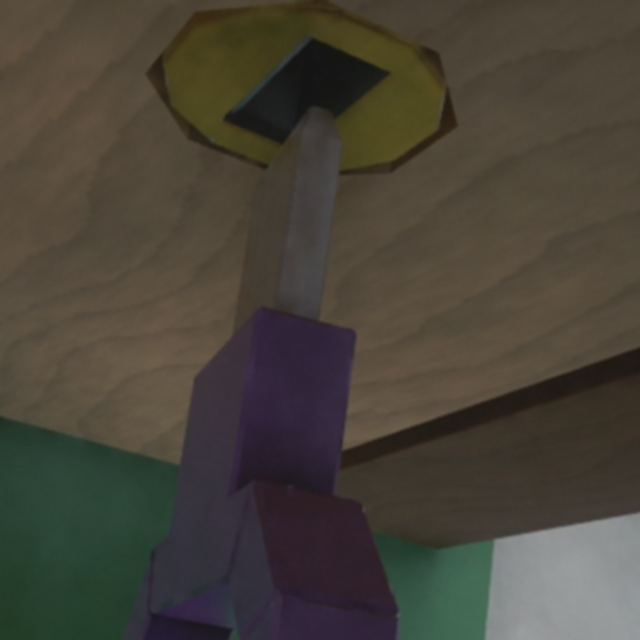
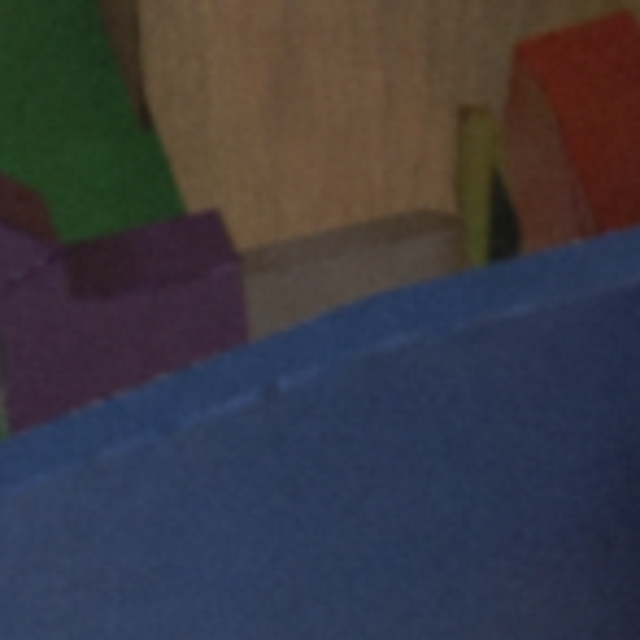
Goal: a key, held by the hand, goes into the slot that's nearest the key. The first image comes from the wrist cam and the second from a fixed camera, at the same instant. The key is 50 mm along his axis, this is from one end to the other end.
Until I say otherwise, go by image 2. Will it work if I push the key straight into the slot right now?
Not yet. Twist the key 11° clockwise, as seen from its rear end. Then slide it straight in.
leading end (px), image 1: (302, 133)
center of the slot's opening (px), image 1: (301, 97)
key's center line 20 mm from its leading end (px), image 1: (258, 428)
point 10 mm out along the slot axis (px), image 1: (278, 238)
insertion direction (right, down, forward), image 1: [0.16, -0.96, 0.24]
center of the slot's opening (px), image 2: (502, 251)
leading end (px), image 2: (468, 265)
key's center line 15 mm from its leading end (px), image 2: (241, 319)
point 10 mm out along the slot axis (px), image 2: (352, 288)
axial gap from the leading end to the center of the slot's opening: 2.5 mm
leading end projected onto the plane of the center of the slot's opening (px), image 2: (504, 256)
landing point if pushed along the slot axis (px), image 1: (307, 100)

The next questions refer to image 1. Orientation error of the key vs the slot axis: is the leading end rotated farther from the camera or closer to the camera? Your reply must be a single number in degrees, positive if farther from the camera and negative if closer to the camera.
1

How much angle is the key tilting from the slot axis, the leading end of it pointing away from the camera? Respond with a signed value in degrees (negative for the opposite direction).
1
